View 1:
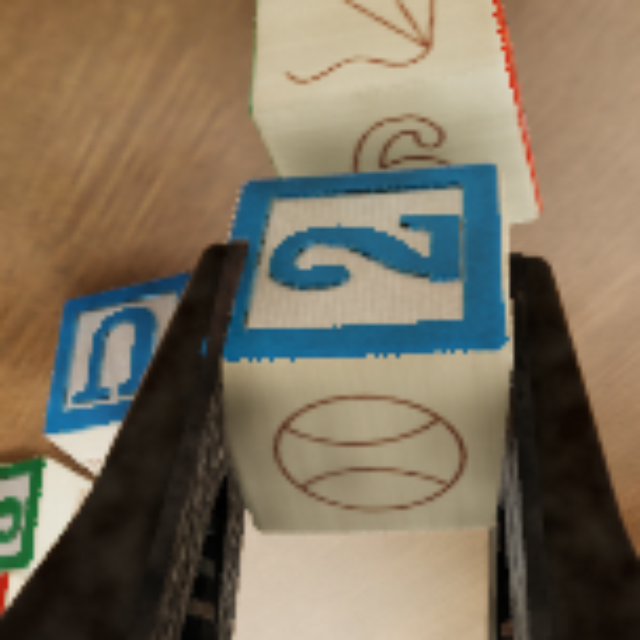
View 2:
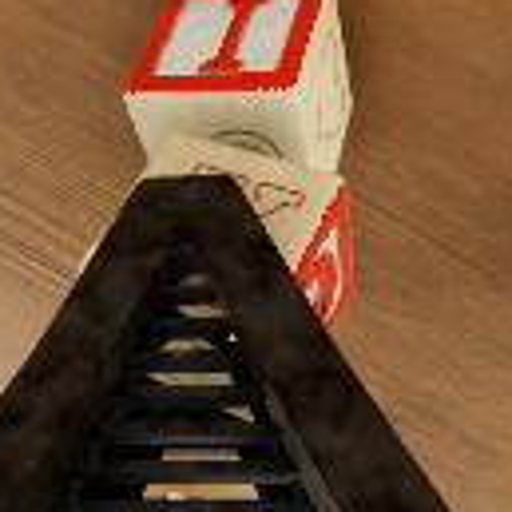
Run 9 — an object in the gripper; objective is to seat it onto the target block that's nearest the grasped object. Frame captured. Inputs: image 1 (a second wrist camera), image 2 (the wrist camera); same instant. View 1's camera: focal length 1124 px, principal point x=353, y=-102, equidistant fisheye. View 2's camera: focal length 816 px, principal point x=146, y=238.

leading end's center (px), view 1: x=385, y=264
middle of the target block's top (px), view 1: x=404, y=173
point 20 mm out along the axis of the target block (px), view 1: x=415, y=312
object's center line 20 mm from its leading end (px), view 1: x=375, y=384
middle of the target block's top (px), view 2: x=224, y=159
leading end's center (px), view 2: x=267, y=208
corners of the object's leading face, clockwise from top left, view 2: x=170, y=125, x=350, y=173, x=357, y=287, x=204, y=235
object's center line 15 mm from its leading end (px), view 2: x=225, y=279
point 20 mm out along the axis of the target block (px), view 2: x=191, y=249
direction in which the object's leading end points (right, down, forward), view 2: [0.50, -0.76, 0.42]
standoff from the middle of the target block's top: 6.8 mm
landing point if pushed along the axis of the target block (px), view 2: x=276, y=179
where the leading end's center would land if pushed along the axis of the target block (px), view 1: x=382, y=220
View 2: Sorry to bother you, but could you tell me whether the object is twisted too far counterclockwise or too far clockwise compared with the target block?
Clockwise
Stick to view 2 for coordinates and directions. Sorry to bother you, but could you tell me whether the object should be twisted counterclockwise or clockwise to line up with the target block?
Counterclockwise
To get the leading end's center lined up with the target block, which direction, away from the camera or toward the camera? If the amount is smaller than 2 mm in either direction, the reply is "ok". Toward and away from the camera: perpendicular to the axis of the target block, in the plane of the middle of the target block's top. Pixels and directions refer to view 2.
ok
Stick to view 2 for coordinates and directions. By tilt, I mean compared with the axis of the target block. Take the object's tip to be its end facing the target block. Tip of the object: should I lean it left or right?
Left.
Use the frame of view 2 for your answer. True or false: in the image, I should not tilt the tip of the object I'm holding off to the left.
False
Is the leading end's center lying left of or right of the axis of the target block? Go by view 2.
right
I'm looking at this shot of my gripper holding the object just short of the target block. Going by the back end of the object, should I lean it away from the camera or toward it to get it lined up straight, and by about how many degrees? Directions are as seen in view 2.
Toward the camera, 8.0°
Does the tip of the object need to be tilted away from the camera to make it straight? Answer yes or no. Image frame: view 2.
yes
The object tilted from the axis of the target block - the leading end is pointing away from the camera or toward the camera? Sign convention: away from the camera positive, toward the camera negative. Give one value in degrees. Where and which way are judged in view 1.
12.8
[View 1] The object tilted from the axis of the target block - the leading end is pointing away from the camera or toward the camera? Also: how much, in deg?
12.8° away
